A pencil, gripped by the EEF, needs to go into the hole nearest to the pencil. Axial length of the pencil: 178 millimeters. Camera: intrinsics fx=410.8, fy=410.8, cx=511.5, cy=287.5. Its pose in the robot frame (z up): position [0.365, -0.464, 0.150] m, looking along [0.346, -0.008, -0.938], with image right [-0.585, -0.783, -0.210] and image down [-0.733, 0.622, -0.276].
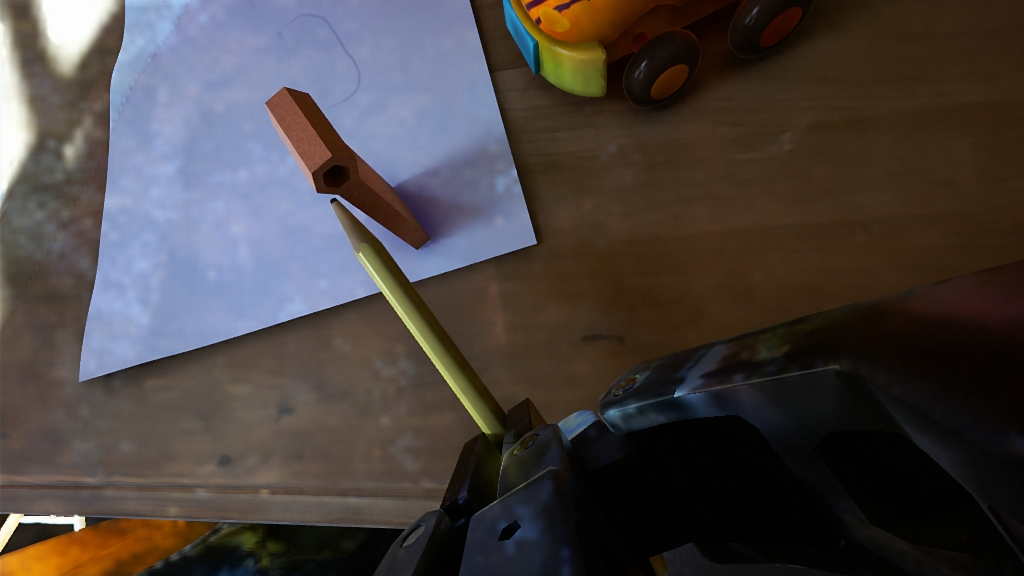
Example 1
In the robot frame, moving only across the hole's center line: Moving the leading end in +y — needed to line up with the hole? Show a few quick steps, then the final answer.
Move right ≈ 4.4 mm, along [0.00, -0.97, -0.22]
Move away from the camera ≈ 3.5 mm, along [0.00, 0.22, -0.97]
y: 4.4 × -0.97 + 3.5 × 0.22 = -3.5 mm
=> no
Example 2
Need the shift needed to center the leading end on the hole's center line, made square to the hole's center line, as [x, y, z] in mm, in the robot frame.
[0.0, -3.5, -4.4]
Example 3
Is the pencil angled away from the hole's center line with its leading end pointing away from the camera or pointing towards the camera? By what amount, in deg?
towards, 19°
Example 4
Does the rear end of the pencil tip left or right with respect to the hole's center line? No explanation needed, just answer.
right
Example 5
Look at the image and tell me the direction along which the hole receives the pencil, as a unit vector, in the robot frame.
[1.00, 0.00, 0.00]
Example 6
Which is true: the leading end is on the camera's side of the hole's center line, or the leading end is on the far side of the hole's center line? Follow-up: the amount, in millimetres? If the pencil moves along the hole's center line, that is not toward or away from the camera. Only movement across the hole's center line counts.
camera's side, 3.5 mm
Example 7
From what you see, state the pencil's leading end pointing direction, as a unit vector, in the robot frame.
[0.95, -0.04, 0.32]
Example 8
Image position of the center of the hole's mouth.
x=336, y=176
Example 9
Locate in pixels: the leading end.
x=332, y=198
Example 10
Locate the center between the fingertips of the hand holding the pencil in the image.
x=518, y=450
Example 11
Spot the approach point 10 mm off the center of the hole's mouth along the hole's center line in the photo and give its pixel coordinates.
x=352, y=199
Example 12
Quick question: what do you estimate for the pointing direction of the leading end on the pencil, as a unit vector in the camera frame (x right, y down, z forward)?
[-0.59, -0.80, 0.03]
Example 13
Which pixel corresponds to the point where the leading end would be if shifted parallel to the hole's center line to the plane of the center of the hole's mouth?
x=317, y=176
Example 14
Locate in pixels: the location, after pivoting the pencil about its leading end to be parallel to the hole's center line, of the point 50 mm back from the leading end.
x=427, y=343
